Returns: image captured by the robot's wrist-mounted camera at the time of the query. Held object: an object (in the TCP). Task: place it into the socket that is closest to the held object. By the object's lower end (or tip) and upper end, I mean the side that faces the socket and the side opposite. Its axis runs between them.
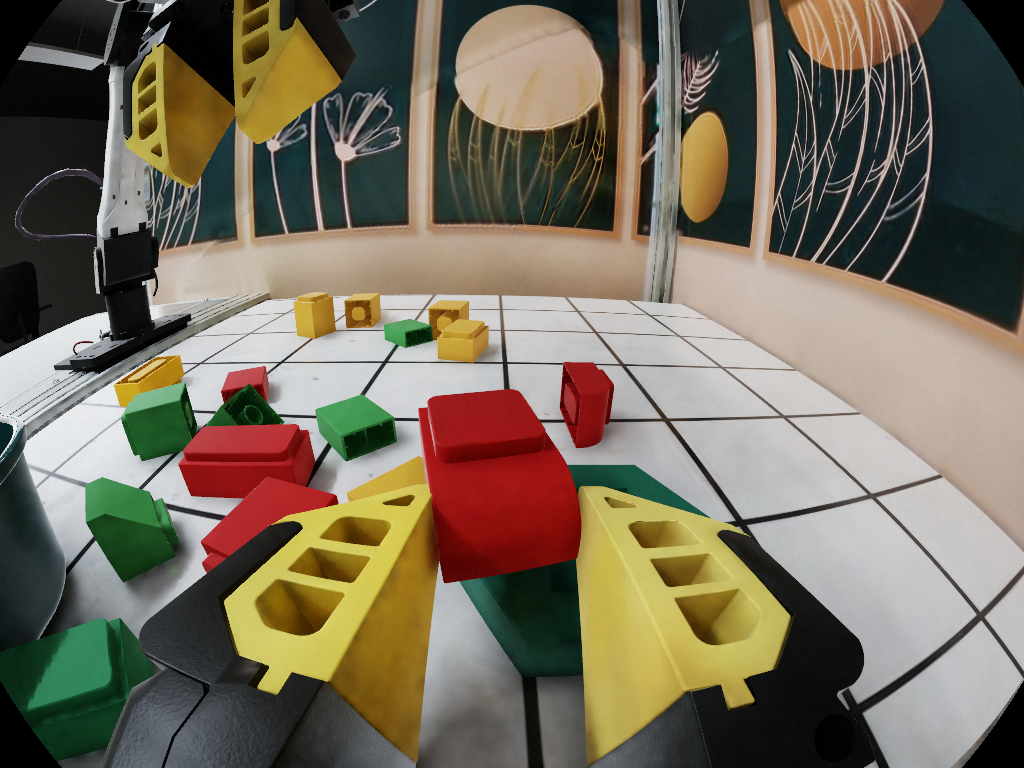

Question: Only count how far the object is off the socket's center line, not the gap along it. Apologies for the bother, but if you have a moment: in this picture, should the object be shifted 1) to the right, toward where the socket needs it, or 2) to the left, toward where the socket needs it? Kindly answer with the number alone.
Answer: 1

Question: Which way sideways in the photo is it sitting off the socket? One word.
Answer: left

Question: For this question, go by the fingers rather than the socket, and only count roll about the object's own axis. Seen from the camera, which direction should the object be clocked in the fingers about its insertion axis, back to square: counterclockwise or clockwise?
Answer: clockwise

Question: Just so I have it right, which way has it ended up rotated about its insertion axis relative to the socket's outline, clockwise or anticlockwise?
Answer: Anticlockwise

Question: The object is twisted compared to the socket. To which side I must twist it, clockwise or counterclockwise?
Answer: Clockwise

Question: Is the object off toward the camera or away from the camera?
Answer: toward the camera

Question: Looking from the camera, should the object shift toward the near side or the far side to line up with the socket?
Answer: Far side

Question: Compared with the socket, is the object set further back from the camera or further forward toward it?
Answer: Further forward
